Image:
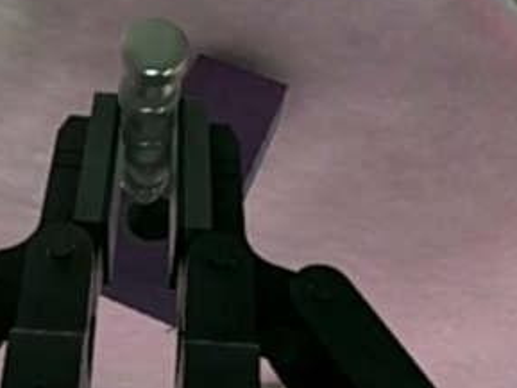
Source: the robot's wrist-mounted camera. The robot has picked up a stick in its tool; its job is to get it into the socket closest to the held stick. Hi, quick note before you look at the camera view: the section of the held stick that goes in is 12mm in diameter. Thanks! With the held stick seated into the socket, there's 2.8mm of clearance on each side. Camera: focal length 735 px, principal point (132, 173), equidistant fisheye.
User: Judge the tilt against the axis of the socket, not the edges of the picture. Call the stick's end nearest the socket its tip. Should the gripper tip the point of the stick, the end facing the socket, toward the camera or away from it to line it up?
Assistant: Toward the camera
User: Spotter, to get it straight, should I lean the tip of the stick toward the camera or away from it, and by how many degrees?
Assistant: Toward the camera, 15.9°
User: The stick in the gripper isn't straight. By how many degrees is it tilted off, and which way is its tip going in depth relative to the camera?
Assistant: 15.9°, tip away from the camera
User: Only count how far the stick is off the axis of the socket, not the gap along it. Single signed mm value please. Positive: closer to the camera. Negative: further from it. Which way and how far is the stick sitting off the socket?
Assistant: 14
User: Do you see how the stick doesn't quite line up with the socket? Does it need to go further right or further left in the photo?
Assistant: It needs to go further right.
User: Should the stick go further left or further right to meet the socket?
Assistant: right
